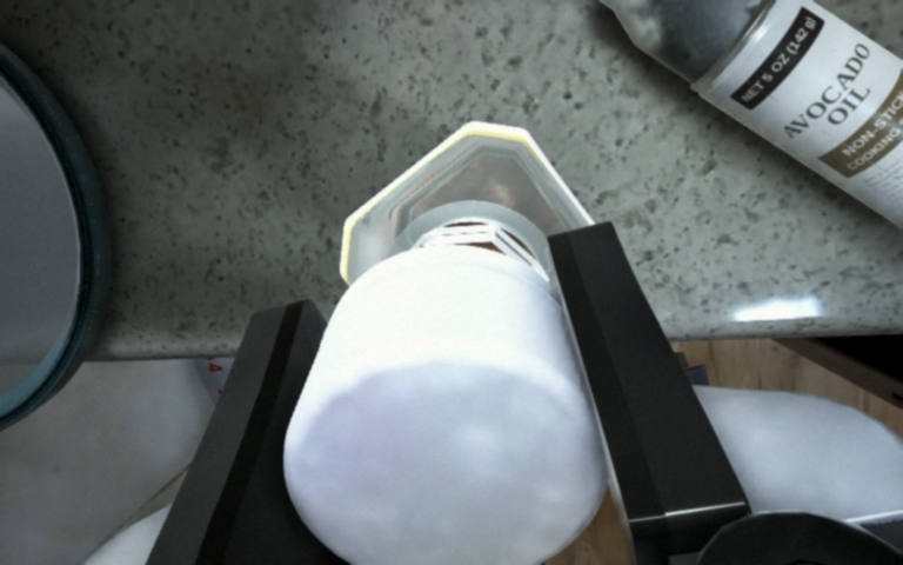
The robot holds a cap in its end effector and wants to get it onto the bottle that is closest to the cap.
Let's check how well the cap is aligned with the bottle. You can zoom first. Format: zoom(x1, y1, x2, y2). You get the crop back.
zoom(230, 175, 620, 565)
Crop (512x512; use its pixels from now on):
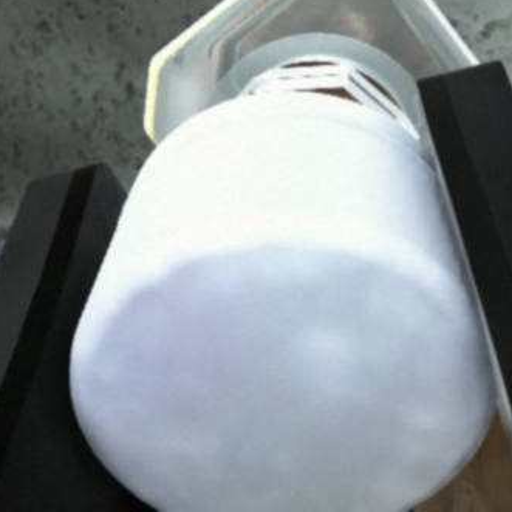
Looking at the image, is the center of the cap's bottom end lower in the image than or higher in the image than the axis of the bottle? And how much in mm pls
2.8 mm lower
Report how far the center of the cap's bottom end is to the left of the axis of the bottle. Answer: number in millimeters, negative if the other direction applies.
0.9
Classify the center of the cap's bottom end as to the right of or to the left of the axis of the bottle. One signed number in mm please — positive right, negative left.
-0.9
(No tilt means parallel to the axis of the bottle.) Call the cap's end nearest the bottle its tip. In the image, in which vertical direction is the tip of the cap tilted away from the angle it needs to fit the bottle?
Up
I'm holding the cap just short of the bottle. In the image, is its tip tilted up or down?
Up
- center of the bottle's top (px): [307, 189]
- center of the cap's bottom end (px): [291, 238]
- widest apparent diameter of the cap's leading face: 330 px
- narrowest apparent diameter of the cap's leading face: 278 px
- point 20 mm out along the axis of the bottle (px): [291, 246]
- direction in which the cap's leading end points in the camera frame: [0.03, -0.40, 0.91]
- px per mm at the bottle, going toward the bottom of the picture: 9.0
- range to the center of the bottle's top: 7.8 cm
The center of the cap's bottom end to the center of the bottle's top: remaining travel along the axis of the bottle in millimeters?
Hard to tell from nearly end-on: probably 1 to 12 mm. A look from the side would settle it.
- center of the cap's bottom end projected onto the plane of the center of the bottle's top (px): [298, 214]
